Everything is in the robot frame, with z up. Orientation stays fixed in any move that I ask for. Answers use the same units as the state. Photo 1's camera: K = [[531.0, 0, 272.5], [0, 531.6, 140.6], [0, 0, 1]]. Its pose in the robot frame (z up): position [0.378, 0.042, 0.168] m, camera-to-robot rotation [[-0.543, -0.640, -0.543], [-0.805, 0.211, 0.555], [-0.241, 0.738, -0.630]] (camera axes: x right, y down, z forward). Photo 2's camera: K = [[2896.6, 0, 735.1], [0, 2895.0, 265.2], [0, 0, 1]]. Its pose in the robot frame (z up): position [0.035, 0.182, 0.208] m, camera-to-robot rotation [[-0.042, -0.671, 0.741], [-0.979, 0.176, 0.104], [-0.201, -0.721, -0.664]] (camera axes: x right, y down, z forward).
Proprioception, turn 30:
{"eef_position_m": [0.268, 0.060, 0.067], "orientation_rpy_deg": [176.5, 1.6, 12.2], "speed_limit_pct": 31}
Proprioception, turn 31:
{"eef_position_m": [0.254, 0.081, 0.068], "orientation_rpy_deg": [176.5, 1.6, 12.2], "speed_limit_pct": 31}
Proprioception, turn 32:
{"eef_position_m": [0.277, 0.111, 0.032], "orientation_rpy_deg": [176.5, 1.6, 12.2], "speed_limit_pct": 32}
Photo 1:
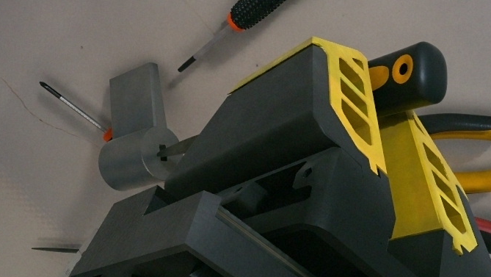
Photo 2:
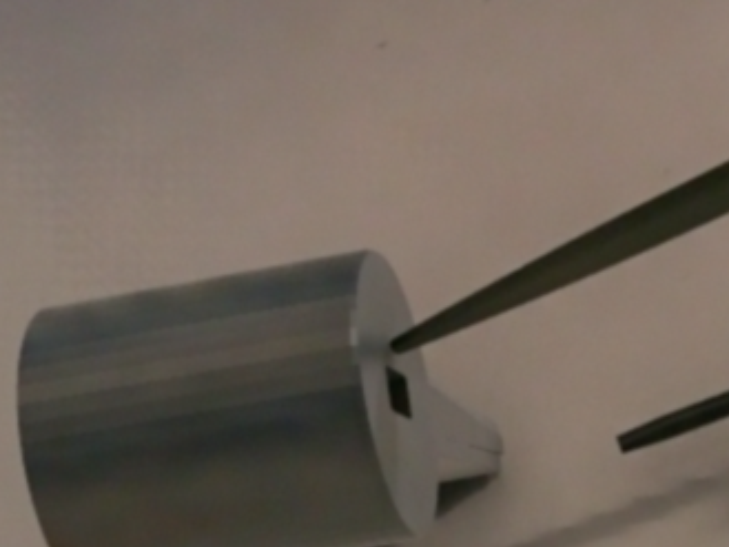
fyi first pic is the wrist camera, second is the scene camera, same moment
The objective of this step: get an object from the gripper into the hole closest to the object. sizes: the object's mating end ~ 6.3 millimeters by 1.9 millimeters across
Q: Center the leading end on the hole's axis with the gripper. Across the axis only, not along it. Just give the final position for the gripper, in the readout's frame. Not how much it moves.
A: [0.274, 0.111, 0.028]
